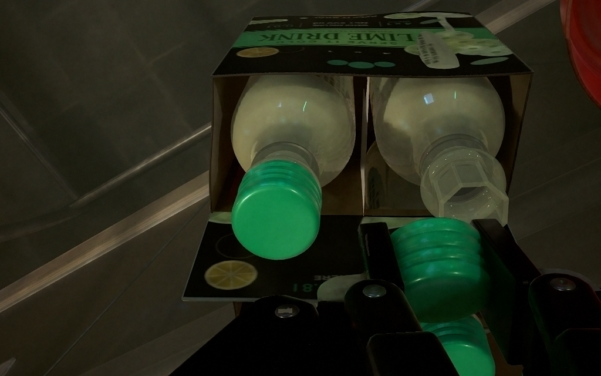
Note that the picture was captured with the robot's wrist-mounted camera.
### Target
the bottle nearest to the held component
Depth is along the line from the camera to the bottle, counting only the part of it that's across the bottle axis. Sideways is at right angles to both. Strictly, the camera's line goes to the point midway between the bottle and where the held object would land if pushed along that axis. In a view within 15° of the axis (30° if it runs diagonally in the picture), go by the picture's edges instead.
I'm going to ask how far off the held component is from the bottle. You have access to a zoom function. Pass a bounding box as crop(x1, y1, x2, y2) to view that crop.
crop(310, 116, 570, 376)
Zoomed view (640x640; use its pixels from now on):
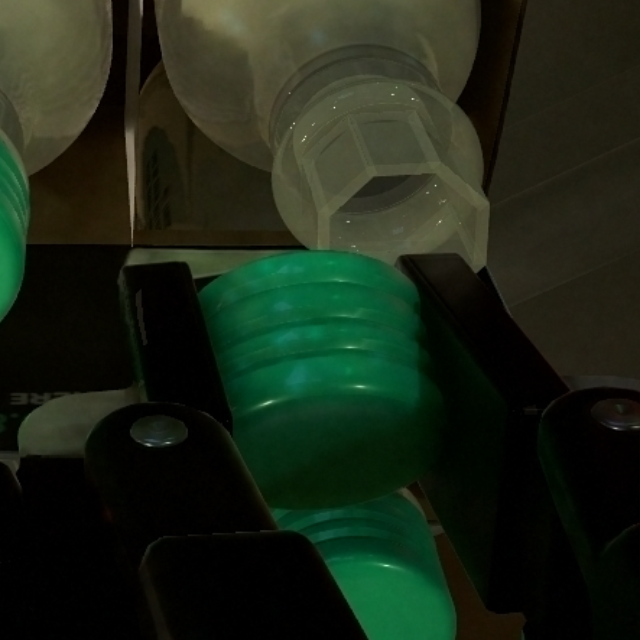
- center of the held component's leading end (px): (299, 314)
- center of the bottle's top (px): (402, 239)
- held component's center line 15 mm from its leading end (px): (319, 438)
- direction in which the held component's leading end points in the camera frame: [0.00, -0.78, 0.62]
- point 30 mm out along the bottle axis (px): (462, 389)
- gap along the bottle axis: 0.0114 m
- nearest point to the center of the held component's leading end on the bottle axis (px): (422, 290)
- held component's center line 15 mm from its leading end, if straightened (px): (318, 393)
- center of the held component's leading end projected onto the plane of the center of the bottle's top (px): (286, 262)
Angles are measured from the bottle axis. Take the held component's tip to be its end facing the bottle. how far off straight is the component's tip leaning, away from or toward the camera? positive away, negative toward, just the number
-25°
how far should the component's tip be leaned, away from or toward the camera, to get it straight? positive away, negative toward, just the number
+25°
